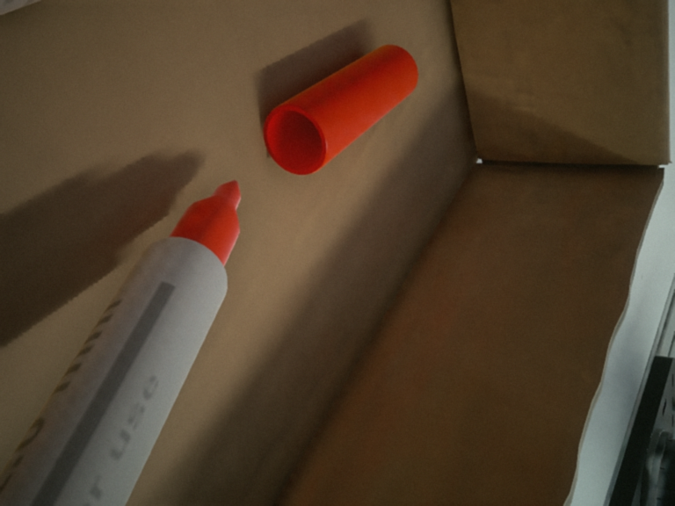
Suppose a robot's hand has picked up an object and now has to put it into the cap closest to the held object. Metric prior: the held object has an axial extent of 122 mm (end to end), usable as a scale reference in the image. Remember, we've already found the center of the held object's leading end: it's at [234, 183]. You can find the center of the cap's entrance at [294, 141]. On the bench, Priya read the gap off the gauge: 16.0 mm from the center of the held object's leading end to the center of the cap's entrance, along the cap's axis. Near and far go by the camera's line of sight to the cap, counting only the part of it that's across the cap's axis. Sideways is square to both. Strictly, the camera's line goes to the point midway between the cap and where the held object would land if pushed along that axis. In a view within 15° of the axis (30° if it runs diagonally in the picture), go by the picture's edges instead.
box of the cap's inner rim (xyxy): [267, 110, 322, 170]
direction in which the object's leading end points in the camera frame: [0.20, -0.60, 0.77]
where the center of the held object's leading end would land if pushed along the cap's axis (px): [293, 142]
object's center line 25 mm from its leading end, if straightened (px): [114, 267]
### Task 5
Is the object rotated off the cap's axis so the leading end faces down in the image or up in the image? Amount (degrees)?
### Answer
15° up
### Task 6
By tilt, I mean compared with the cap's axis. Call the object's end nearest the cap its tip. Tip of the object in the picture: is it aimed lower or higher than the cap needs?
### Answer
higher
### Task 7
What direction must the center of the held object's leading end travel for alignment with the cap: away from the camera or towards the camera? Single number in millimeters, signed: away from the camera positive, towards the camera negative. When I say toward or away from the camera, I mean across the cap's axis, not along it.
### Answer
-0.4
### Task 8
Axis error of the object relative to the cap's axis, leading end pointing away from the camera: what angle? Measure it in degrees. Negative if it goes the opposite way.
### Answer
9
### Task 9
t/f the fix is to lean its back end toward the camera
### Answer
false
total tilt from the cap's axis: 18°
